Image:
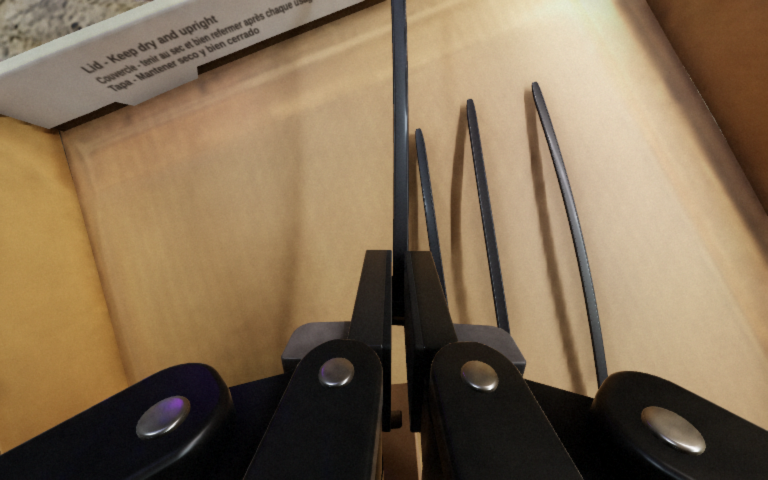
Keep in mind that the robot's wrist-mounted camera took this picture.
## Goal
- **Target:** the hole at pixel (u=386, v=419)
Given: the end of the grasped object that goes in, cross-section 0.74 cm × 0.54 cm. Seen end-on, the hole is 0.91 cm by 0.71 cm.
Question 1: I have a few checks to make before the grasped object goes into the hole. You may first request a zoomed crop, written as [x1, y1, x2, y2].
[300, 150, 630, 480]
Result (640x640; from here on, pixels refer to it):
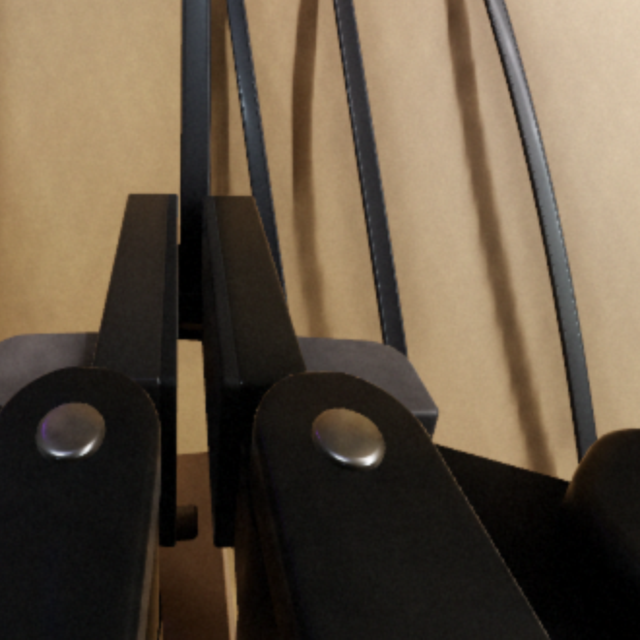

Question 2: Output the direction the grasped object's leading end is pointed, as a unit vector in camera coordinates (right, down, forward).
[0.02, 1.00, -0.04]

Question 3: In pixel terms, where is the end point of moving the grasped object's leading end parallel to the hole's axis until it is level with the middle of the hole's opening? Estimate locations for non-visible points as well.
(214, 515)

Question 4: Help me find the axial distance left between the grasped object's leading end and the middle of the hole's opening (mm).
28.9

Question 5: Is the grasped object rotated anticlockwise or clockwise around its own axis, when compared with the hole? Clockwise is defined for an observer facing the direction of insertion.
Clockwise

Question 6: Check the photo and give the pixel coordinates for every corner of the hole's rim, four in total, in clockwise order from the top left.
(141, 508), (197, 504), (198, 539), (136, 544)

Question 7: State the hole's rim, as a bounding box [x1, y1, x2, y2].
[136, 504, 198, 544]

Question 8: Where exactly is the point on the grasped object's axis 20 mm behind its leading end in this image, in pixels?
(189, 203)

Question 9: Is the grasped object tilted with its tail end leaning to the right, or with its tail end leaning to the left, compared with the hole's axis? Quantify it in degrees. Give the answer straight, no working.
6° right

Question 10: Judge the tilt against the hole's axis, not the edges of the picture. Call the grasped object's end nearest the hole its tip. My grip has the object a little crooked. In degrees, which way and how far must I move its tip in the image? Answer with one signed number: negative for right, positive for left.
-6°

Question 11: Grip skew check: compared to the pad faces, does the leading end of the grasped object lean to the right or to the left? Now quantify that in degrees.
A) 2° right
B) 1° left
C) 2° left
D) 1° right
A

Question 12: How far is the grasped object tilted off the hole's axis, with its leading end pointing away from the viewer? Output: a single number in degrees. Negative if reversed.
-8

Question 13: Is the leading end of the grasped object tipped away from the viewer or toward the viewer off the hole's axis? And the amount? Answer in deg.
8° toward

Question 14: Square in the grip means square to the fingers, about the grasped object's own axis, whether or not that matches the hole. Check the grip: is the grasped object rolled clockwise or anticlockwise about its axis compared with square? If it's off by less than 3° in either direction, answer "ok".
Clockwise

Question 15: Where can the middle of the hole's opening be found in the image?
(168, 523)

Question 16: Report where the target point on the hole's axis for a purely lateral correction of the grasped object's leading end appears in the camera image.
(144, 345)

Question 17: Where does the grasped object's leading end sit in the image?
(192, 338)

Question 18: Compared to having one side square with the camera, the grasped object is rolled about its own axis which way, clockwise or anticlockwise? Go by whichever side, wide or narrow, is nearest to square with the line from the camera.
Clockwise

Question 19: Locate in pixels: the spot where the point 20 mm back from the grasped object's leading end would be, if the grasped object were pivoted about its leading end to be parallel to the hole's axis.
(176, 206)

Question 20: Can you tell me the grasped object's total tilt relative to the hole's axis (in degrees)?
10
